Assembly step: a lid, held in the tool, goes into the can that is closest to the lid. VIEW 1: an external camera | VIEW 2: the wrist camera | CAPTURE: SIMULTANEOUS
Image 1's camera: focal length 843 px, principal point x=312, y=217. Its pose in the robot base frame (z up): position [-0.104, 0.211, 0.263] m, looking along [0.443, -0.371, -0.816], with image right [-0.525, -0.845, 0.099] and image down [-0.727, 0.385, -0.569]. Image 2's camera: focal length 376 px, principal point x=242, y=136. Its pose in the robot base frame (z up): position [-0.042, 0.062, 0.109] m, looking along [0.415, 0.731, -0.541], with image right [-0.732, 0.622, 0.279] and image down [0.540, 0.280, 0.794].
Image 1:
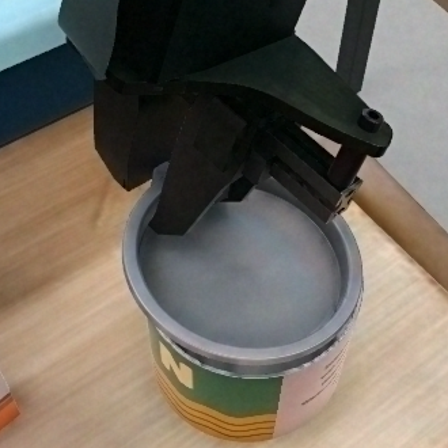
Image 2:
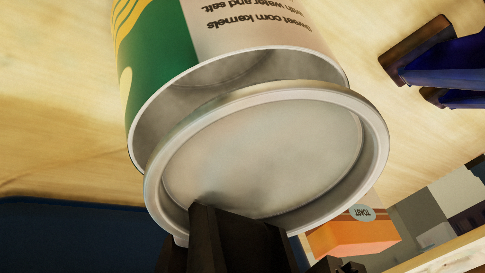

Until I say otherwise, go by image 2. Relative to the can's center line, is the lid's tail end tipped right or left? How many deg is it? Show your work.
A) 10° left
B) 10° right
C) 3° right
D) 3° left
Leading end at x=263, y=160
10 mm back along its center line: x=272, y=188
If it were straight, that would be at x=274, y=190
The difference has a component of 1.8 px left
At about 3.73 px/mm, that's 1.8 / 3.73 = 0.5 mm
Its tail end leans asin(0.5 / 10) = 3° that way, so its leading end points right
Answer: D
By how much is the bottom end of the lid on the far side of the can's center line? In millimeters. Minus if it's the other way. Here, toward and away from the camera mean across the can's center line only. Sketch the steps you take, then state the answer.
Image 2: leading end at x=263, y=160, can at x=243, y=133
Image 1: leading end at x=240, y=269, can at x=254, y=276
Let g be the gap along the axis, d the offset away from image 2's camera, and s the offset to the right in image 2
s ≈ 2.6 mm
In image 2 it looks 9.0 mm out along the axis: 0.84 g + 0.55 d - 0.01 s = 9.0
In image 1 it looks -4.0 mm across the axis (right is positive): -1.0 d + 0.09 s = -4.0
Solving: g = 8.0 mm, d = 4.2 mm
Answer: 4.2
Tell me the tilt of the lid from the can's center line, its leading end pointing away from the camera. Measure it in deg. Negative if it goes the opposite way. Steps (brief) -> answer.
Leading end at x=263, y=160
10 mm back along its center line: x=272, y=188
If it were straight, that would be at x=274, y=190
The difference has a component of 2.4 px closer to the camera
At about 1.51 px/mm, that's 2.4 / 1.51 = 1.6 mm
Its tail end leans asin(1.6 / 10) = 9° that way, so its leading end points farther from the camera
Answer: 9
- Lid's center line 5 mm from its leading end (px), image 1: x=244, y=259
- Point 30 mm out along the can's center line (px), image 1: x=259, y=217
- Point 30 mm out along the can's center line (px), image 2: x=278, y=230
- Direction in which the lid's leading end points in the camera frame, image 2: [-0.20, -0.72, 0.67]
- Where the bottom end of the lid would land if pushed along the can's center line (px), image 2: x=254, y=137
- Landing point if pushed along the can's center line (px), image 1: x=239, y=283
